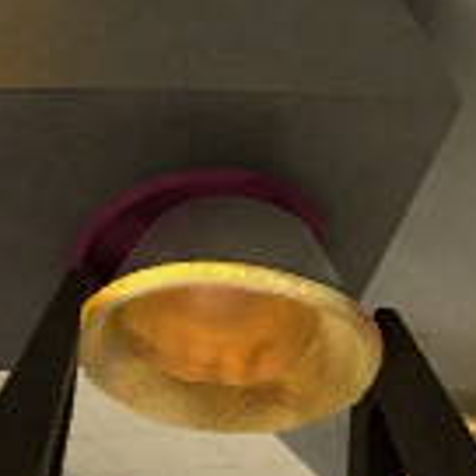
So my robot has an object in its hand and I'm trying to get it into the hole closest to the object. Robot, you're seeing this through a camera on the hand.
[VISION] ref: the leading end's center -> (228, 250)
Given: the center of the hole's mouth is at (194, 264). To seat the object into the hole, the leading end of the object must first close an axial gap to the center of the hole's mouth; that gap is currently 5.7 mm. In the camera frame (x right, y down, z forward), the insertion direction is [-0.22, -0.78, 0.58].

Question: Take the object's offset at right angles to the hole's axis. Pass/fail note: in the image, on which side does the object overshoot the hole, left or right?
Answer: Right
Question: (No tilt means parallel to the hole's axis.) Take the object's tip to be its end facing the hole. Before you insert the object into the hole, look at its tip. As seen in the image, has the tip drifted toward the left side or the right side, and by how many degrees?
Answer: The right side, 13 degrees
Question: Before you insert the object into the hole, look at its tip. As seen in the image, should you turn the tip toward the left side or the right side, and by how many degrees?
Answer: The left side, 13 degrees
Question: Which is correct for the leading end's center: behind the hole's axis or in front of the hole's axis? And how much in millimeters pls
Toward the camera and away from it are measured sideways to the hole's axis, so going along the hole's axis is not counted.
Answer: 9.0 mm in front
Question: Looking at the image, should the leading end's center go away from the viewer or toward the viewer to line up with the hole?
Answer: away
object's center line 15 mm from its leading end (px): (226, 320)
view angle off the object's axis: 52°
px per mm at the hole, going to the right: 5.2
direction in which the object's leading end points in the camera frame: [0.01, -0.81, 0.59]
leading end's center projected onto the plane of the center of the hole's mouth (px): (221, 226)
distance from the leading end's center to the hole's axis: 11.2 mm
